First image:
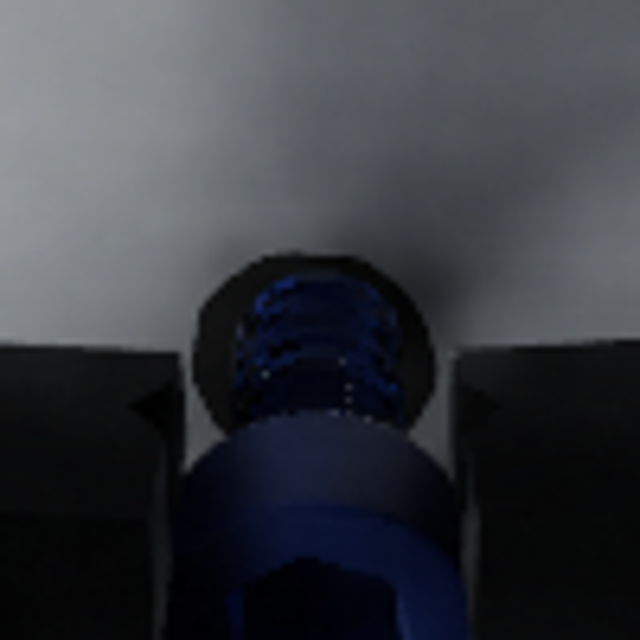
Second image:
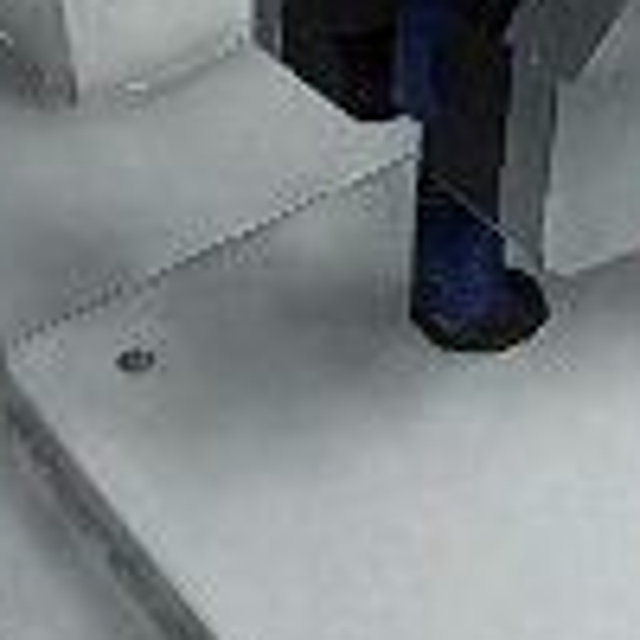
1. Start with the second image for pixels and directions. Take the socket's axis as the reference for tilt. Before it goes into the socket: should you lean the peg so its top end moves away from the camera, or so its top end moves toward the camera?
toward
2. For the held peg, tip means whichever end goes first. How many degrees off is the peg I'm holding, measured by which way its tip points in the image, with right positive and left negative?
-5°
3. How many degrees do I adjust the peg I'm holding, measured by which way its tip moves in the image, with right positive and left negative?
5°
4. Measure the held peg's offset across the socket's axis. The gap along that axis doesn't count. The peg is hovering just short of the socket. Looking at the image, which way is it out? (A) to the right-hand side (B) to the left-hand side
B
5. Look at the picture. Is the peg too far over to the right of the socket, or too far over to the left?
left
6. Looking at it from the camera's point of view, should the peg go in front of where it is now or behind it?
behind
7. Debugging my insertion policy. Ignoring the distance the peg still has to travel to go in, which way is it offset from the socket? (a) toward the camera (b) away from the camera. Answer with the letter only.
a
